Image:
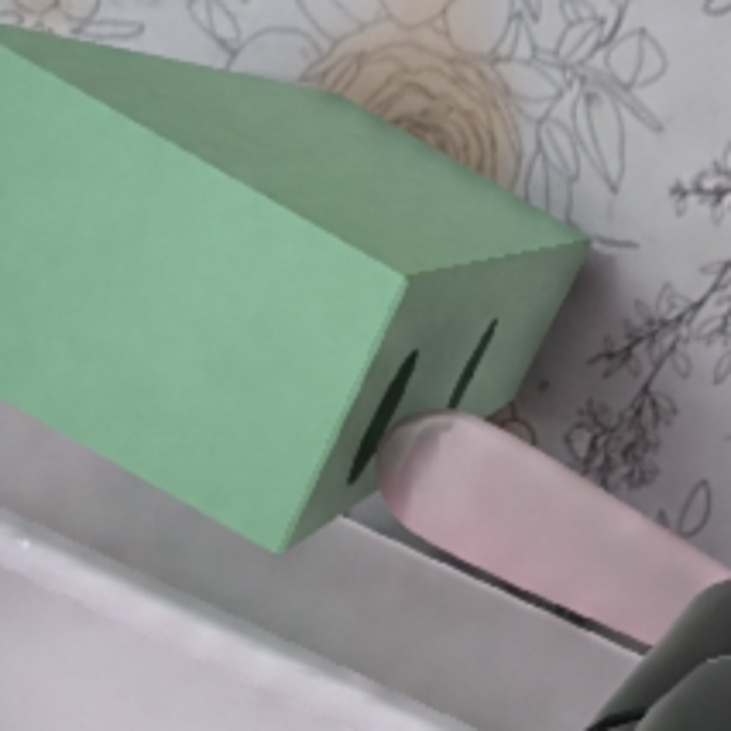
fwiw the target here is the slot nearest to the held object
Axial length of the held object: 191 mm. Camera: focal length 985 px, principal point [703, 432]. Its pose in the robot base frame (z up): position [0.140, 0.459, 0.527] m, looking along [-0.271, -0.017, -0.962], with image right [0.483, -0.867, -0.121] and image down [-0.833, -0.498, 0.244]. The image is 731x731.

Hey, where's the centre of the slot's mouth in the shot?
[381, 418]
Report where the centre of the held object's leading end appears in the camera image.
[379, 441]
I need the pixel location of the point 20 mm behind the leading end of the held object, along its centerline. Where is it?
[539, 524]
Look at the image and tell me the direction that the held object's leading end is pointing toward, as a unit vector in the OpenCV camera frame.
[-0.88, -0.47, -0.07]
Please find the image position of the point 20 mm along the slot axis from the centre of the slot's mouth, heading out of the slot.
[536, 507]
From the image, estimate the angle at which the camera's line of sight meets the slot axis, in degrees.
75 degrees
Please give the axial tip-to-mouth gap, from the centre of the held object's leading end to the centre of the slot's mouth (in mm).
1.1 mm
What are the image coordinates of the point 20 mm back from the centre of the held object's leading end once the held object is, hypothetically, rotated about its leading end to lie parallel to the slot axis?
[535, 530]
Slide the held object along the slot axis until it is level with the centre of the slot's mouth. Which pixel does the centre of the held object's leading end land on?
[370, 436]
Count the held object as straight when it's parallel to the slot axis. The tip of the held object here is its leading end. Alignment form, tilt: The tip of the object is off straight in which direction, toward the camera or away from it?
The tip is off straight by 3° toward the camera.
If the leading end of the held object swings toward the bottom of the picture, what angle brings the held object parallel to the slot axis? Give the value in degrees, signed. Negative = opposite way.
-2
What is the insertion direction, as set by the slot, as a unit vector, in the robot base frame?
[0.00, 1.00, 0.00]
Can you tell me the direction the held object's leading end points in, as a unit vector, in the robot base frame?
[-0.02, 1.00, 0.06]
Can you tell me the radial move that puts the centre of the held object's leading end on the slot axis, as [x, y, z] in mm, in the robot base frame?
[2.1, 0.0, -0.9]
